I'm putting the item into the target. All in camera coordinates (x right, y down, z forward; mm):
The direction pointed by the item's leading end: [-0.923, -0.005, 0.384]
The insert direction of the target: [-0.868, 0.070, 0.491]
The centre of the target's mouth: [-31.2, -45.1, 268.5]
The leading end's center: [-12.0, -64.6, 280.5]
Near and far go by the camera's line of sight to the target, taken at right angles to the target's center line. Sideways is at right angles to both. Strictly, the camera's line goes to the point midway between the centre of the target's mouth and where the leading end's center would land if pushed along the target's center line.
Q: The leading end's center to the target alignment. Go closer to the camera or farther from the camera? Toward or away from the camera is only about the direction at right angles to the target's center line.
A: closer

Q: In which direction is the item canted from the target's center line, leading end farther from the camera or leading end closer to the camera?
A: closer

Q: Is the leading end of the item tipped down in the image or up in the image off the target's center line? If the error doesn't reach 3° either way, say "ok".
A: up

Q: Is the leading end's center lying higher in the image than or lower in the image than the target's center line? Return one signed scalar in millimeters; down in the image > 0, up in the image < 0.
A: -12.4
